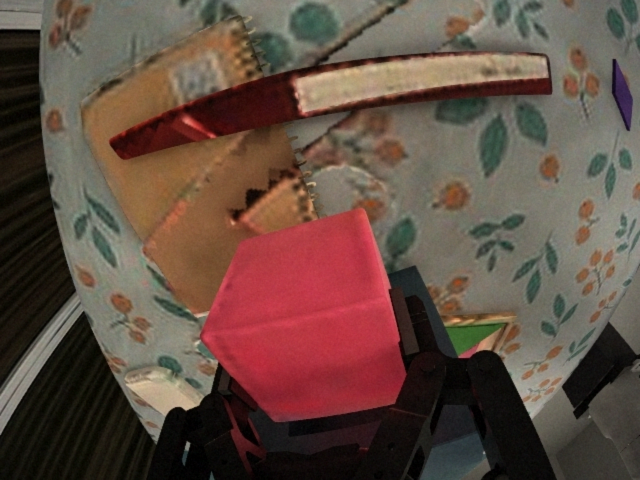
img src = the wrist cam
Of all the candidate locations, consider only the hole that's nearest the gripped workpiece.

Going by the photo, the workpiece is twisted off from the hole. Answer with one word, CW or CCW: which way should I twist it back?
CCW
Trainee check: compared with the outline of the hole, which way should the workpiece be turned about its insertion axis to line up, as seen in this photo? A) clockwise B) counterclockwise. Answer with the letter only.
B
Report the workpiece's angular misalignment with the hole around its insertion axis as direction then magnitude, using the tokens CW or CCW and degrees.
CW 1.6
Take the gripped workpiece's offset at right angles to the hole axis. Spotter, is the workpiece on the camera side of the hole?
Yes
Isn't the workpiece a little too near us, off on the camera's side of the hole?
Yes
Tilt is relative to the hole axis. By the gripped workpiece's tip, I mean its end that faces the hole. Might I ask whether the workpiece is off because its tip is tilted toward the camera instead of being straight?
No
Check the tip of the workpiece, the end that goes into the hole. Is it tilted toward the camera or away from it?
Away from it
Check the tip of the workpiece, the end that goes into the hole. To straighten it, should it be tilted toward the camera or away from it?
Toward the camera
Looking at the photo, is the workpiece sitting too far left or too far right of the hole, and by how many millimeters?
Too far right, 4.1 mm
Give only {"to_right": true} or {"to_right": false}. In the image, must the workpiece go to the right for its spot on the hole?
{"to_right": false}
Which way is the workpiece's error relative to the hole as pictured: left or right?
Right
